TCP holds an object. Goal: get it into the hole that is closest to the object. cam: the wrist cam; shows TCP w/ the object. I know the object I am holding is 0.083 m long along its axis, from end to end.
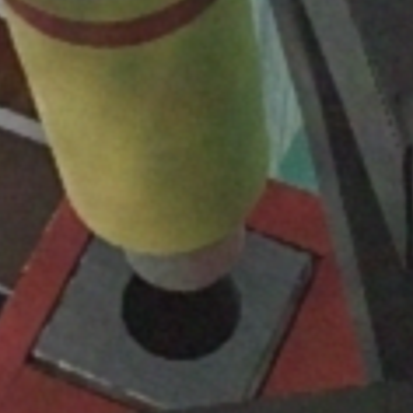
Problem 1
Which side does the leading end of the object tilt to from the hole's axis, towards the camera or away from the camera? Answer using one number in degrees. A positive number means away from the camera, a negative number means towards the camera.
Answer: 1

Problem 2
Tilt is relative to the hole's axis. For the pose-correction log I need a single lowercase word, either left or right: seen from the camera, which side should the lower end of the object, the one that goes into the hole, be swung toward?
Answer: left

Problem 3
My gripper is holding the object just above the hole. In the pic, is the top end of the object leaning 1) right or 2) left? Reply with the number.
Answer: 2

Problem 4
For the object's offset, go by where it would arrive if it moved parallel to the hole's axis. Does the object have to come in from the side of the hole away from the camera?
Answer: Yes

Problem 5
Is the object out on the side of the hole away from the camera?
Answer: Yes

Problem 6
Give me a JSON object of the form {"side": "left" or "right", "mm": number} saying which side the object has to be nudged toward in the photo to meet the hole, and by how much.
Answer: {"side": "left", "mm": 0.9}

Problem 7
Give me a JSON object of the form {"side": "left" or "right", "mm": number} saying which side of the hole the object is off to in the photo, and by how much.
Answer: {"side": "right", "mm": 0.9}
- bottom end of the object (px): (186,245)
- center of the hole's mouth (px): (181,305)
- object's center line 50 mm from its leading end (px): (132,13)
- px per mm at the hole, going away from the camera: 7.4
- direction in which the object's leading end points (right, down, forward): [0.05, 0.44, 0.90]
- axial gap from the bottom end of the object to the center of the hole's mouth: 13.6 mm
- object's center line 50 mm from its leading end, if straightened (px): (176,3)
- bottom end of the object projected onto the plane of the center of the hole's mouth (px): (188,295)
